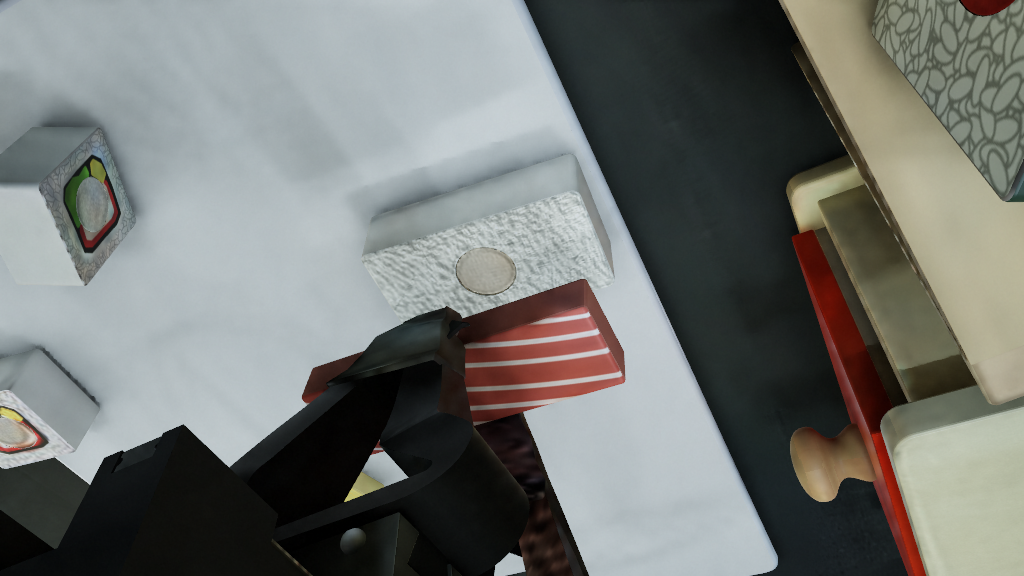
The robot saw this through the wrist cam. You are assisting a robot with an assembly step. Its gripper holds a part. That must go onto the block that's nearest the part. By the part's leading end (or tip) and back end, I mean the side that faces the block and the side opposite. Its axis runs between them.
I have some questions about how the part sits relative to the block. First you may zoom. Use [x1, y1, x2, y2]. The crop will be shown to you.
[240, 0, 730, 490]
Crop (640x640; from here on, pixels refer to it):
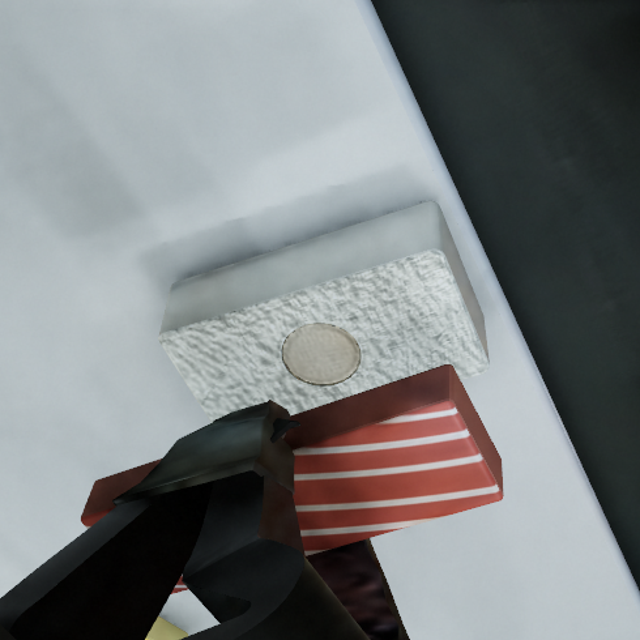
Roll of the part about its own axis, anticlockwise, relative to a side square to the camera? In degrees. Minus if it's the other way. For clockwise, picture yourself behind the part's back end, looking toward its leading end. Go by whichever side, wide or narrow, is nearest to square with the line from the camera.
35
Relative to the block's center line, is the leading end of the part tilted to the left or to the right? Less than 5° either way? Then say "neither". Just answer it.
neither
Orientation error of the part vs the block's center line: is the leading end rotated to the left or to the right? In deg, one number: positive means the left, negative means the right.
-1
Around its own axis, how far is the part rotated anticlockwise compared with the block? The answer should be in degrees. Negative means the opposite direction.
4
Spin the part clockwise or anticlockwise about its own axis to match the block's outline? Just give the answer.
clockwise
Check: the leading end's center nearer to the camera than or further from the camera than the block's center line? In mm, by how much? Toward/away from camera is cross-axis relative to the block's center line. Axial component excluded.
nearer, 12.7 mm
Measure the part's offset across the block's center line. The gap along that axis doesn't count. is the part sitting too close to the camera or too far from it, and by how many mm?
too close to the camera, 12.7 mm
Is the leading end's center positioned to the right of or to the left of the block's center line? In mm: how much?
left, 4.0 mm
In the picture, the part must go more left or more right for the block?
More right
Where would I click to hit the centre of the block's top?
x=324, y=354
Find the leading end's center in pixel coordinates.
x=291, y=470
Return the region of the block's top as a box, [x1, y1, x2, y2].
[154, 245, 491, 446]
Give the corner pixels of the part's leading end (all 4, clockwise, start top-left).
x=90, y=479, x=451, y=359, x=503, y=460, x=160, y=561
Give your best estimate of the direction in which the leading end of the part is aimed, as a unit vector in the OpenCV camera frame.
[0.06, -0.62, 0.78]
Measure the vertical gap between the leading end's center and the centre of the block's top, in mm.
52.3 mm
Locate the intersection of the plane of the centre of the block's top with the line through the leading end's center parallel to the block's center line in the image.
x=312, y=309
